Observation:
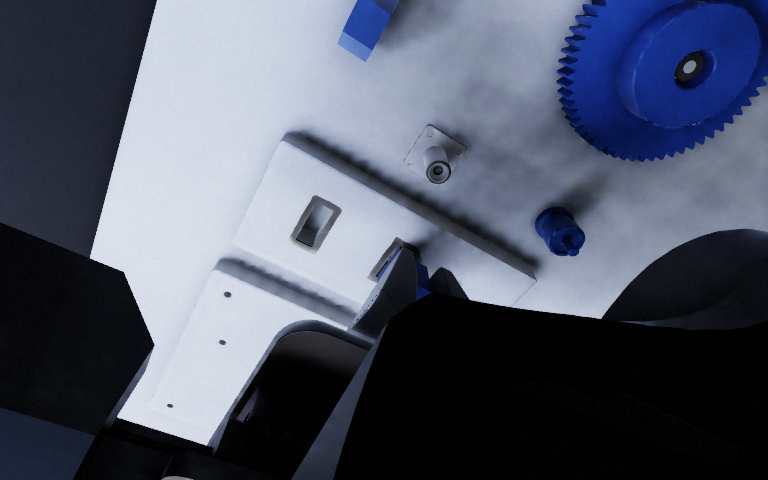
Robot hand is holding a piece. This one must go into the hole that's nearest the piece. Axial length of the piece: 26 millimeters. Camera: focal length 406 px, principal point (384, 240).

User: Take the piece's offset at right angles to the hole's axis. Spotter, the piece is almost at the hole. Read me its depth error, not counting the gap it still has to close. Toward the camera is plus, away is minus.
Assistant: +2 mm
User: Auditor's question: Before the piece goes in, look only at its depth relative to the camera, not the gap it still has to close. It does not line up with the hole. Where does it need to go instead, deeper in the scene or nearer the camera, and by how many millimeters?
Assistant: Deeper in the scene, 2 mm
